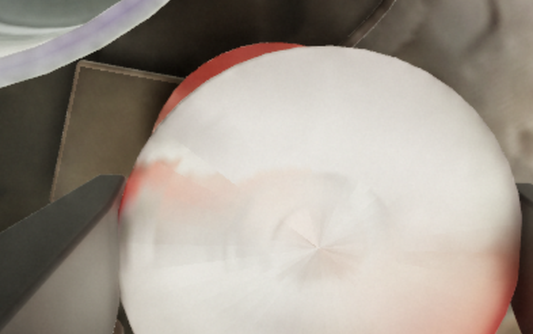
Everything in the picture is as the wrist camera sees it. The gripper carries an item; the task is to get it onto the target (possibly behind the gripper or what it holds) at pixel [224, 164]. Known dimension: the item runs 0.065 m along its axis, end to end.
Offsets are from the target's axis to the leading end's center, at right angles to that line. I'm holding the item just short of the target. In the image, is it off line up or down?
up

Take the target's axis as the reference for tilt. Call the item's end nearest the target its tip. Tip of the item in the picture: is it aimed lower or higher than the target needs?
lower

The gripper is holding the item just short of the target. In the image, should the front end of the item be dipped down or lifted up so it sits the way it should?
up

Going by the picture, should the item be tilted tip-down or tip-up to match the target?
tip-up

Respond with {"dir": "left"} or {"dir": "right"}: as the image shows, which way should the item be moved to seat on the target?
{"dir": "left"}

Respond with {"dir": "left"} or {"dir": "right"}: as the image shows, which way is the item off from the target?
{"dir": "right"}

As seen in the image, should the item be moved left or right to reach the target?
Left
